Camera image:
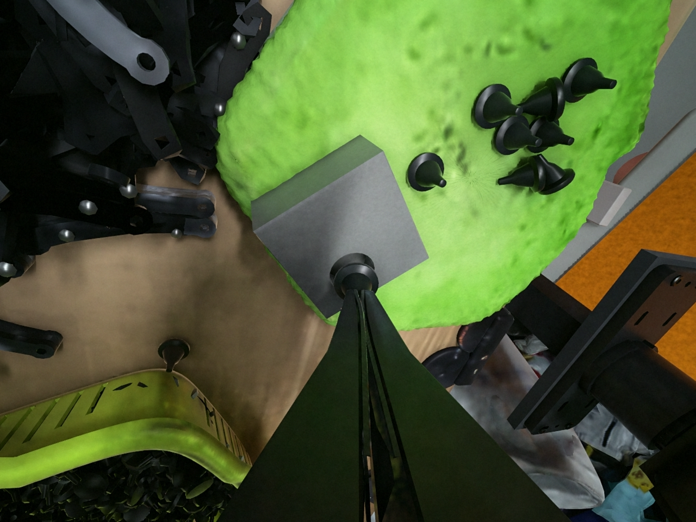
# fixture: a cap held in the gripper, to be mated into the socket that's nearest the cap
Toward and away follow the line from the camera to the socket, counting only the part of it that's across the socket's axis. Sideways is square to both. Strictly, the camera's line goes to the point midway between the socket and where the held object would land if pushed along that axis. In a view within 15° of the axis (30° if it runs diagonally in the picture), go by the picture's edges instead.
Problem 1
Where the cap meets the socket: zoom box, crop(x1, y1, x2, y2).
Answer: crop(290, 210, 390, 310)
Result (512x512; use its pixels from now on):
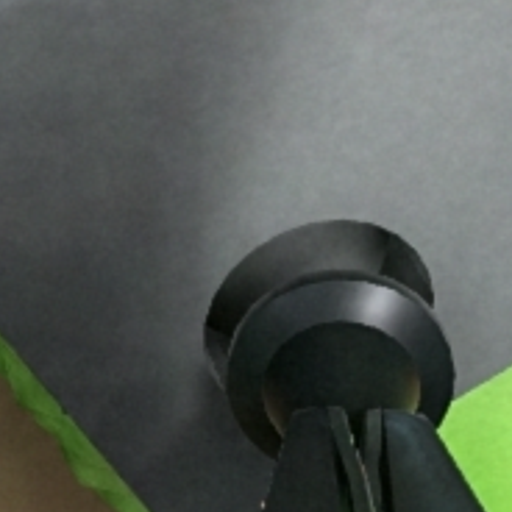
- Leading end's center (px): (339, 362)
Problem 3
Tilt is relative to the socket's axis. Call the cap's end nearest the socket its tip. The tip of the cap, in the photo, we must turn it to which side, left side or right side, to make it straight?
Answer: left
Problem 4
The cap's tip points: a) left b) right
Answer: b
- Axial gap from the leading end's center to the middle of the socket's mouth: 5 mm
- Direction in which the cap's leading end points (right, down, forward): [0.00, -0.45, 0.89]
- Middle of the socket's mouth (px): (320, 323)
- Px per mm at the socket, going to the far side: 10.8
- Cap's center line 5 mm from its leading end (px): (341, 399)
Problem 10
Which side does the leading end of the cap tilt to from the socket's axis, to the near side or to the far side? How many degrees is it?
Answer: Far side, 12 degrees
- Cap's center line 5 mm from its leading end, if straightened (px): (361, 404)
